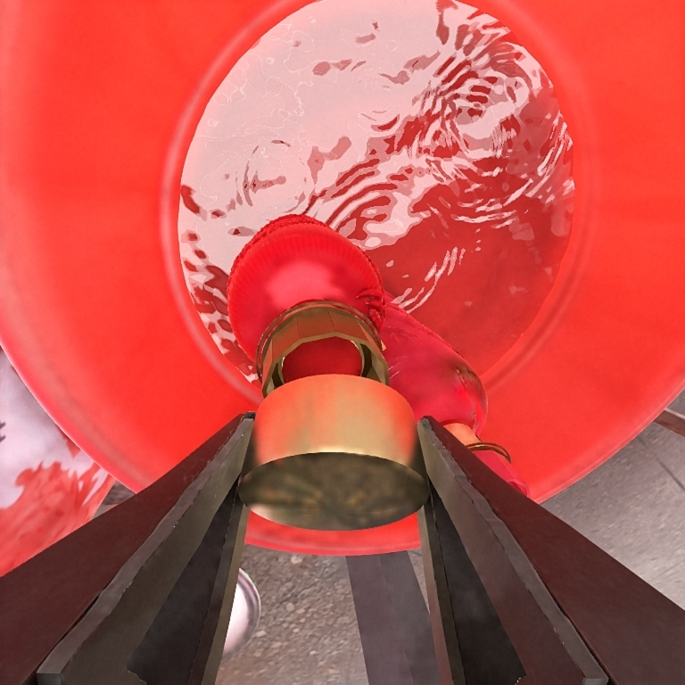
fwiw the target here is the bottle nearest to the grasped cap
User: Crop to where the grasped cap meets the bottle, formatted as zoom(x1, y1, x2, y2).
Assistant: zoom(160, 170, 500, 510)
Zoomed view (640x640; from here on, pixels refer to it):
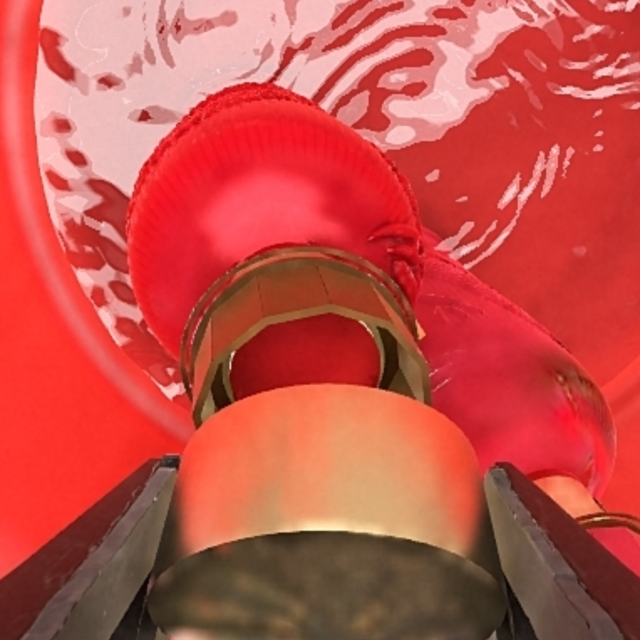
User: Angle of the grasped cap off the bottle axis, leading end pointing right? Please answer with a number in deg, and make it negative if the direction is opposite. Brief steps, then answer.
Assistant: Leading end at (330, 479)
20 mm back along its center line: (327, 605)
If it were straight, that would be at (354, 578)
The difference has a component of 32.6 px left
At about 7.41 px/mm, that's 32.6 / 7.41 = 4.4 mm
Its tail end leans asin(4.4 / 20) = 13° that way, so its leading end points right
Answer: 13
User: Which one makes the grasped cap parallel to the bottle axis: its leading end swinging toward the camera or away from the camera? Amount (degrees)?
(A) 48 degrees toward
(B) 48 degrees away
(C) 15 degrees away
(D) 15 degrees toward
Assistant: C
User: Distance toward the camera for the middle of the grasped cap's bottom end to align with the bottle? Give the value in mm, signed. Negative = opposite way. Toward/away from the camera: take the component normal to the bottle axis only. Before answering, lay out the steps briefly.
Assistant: Leading end at (330, 479), bottle at (318, 415)
Gap along the axis ≈ 10.3 mm
Pushed straight on, it lands at (321, 440)
Its miss has a component of 24.8 px away from the camera
Scale that way ≈ 4.65 px/mm
Offset = 24.8 / 4.65 = 5.3 mm
Answer: 5.3
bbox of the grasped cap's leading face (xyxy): [182, 381, 478, 549]
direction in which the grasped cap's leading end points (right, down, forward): [0.00, -0.68, 0.73]
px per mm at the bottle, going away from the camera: 4.8
